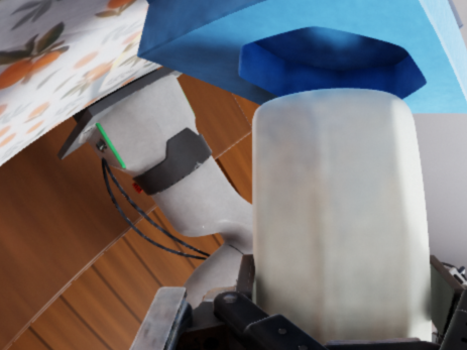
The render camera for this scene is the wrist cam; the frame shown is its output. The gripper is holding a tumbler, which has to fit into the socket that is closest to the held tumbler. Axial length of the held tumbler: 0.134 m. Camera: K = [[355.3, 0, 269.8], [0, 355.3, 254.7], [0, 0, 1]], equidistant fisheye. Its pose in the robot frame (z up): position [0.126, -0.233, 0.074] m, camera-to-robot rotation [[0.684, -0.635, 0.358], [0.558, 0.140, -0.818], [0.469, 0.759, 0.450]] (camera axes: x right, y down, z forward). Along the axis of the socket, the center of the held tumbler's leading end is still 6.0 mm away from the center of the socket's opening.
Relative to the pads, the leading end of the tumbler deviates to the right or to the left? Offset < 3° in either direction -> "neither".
left

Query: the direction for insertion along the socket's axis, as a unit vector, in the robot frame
[0.66, 0.00, -0.75]

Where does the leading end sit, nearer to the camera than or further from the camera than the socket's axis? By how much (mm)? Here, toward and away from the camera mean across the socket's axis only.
19.1 mm further

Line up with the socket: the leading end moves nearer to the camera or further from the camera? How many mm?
19.1 mm nearer

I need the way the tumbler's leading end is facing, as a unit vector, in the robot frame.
[0.50, -0.02, -0.87]

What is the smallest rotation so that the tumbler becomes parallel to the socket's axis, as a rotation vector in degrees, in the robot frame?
[1, -11, 1]

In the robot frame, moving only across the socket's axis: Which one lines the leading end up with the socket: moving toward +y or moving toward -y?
+y

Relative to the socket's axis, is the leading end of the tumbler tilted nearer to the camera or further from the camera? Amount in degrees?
6.8° nearer

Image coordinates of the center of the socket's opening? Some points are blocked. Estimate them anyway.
(330, 75)

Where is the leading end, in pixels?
(329, 105)

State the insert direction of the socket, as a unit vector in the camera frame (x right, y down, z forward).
[0.10, -0.99, -0.10]

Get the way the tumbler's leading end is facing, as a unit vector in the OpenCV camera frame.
[-0.08, -0.98, -0.20]

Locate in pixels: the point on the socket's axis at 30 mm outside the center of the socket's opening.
(324, 150)

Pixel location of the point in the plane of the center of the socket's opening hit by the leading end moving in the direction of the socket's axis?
(330, 93)

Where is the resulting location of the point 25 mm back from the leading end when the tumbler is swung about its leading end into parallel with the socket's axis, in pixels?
(325, 162)
